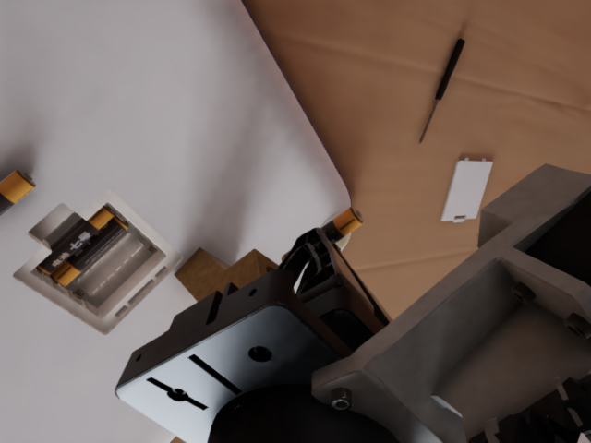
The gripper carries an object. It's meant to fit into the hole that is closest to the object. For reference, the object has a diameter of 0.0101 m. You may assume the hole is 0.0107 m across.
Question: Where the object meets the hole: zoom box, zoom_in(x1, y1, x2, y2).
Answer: zoom_in(240, 210, 370, 340)
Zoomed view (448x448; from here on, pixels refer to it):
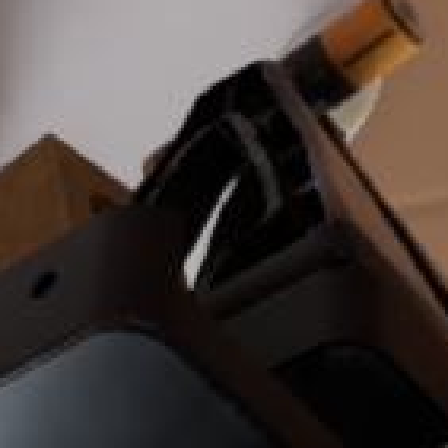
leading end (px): (162, 188)
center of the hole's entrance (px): (113, 223)
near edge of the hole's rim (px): (101, 231)
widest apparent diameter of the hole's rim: 73 px
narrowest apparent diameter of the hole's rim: 29 px
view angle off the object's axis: 69 deg
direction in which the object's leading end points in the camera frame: [-0.76, 0.57, 0.30]
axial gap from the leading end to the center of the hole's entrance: 11 mm
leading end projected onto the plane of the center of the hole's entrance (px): (108, 228)
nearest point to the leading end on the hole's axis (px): (167, 183)
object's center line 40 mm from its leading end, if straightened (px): (383, 27)
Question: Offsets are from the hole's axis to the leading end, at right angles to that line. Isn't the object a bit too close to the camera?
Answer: Yes
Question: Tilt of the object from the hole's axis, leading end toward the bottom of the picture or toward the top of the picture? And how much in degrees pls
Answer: 0 deg
